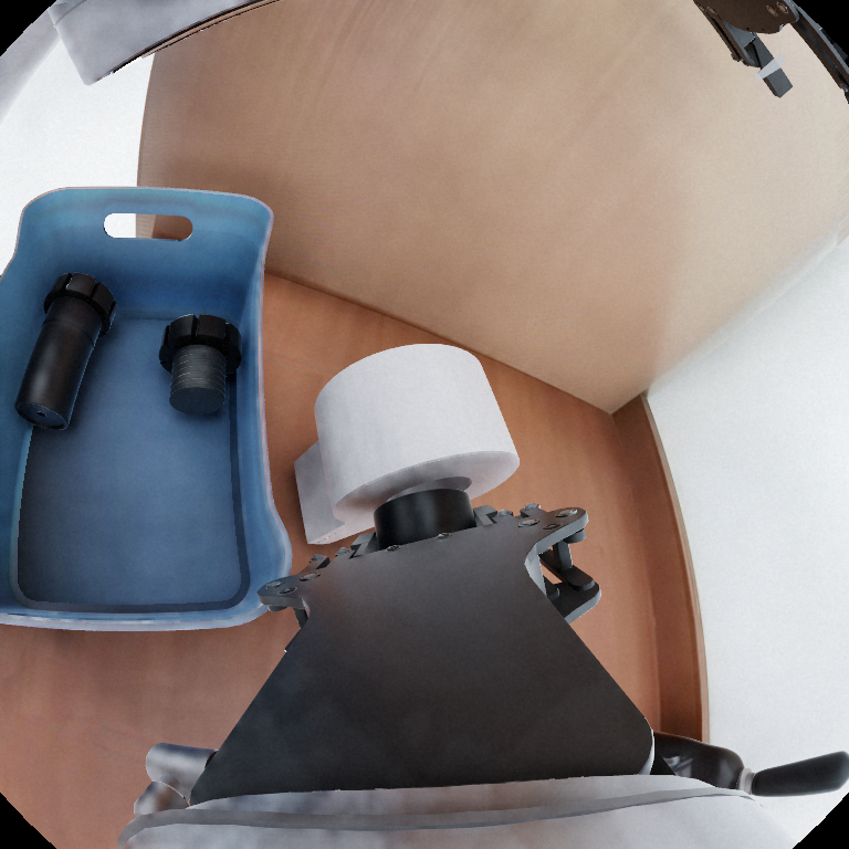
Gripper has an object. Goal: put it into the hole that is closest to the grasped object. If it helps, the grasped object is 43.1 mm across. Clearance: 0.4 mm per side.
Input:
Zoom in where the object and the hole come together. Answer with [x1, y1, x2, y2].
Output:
[290, 380, 490, 580]
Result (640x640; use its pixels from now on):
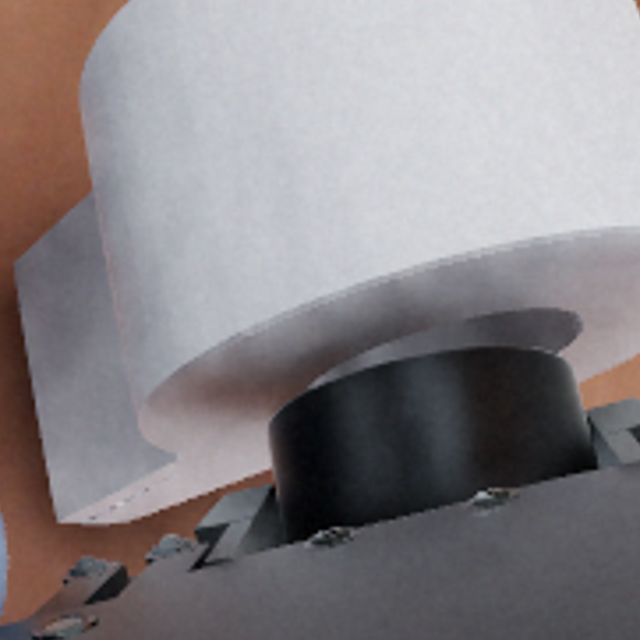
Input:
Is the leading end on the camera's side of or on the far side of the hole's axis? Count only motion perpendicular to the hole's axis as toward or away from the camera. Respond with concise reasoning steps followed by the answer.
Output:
Leading end at [420, 404], hole at [444, 366]
Gap along the axis ≈ 7.8 mm
Pushed straight in, it lands at [405, 352]
Its miss has a component of 24.7 px towards the camera
Scale that way ≈ 1.78 px/mm
Offset = 24.7 / 1.78 = 13.9 mm
Final answer: camera's side
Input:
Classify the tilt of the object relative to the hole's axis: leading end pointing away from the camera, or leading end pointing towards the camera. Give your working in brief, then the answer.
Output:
If it were straight, the object would be seen about 77° from end-on
It's seen about 73° from end-on
Its rear end leans 77 - 73 = 4° towards the camera, so its leading end points away from the camera
Final answer: away
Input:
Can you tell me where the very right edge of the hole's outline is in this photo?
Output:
[583, 325]
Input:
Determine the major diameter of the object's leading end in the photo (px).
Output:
312
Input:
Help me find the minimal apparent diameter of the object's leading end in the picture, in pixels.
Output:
91
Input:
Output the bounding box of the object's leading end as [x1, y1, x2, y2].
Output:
[265, 343, 573, 453]
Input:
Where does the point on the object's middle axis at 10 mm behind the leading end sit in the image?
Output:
[435, 472]
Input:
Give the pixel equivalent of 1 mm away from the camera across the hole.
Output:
1.7
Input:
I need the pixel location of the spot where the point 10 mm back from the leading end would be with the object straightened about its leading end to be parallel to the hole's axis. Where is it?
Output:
[440, 472]
